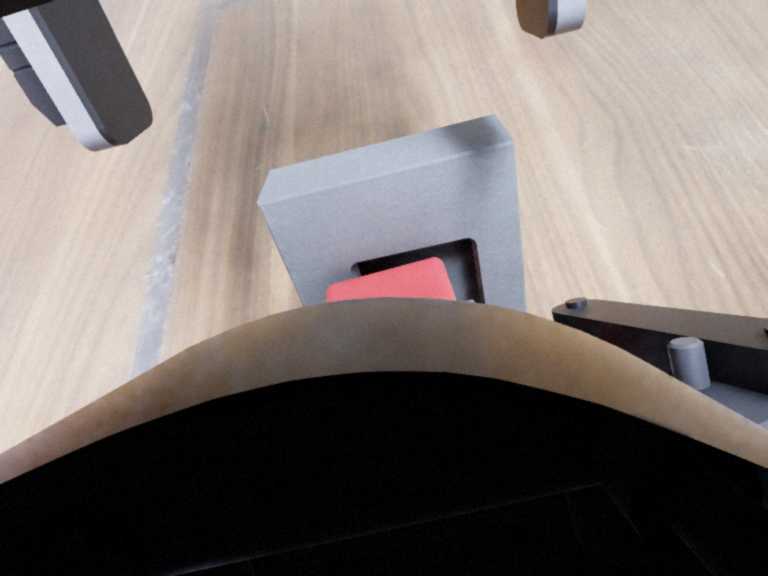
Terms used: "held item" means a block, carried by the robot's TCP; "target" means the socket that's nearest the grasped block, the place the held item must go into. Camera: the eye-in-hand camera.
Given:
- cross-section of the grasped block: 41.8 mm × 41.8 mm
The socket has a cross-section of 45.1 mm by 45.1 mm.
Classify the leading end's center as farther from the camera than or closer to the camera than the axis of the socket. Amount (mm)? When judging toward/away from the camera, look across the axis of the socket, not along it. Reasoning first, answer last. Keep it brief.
Leading end at [396, 312], socket at [422, 300]
Gap along the axis ≈ 2.7 mm
Pushed straight in, it lands at [395, 307]
Its miss has a component of 4.3 px farther from the camera
Scale that way ≈ 2.07 px/mm
Offset = 4.3 / 2.07 = 2.1 mm
Answer: Farther, 2.1 mm
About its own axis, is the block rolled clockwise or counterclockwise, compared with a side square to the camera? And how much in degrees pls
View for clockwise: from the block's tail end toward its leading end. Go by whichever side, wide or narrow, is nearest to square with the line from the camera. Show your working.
Across its leading end, its midline runs from [344, 325] to [449, 298]
Square to the camera, that would run from [342, 321] to [450, 303]
So it's rolled about 7° counterclockwise
Answer: Counterclockwise, 7°
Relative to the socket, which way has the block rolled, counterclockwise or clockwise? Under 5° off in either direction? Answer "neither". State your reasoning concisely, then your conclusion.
Across its leading end, its midline runs from [344, 325] to [449, 298]
Matched to the socket, that would run from [343, 325] to [449, 299]
So it's rolled about 1° counterclockwise
Answer: neither
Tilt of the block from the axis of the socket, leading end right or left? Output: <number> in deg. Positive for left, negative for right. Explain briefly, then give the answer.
Leading end at [396, 312]
10 mm back along its center line: [399, 329]
If it were straight, that would be at [397, 330]
The difference has a component of 1.4 px right
At about 2.81 px/mm, that's 1.4 / 2.81 = 0.5 mm
Its tail end leans asin(0.5 / 10) = 3° that way, so its leading end points left
Answer: 3
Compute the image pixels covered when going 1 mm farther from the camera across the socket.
2.1
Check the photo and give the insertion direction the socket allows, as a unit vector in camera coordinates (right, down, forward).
[-0.03, -0.60, 0.80]
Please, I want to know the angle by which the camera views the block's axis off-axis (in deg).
39°
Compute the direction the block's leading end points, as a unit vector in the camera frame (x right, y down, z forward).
[-0.08, -0.57, 0.81]
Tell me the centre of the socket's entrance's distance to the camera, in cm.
17.6 cm
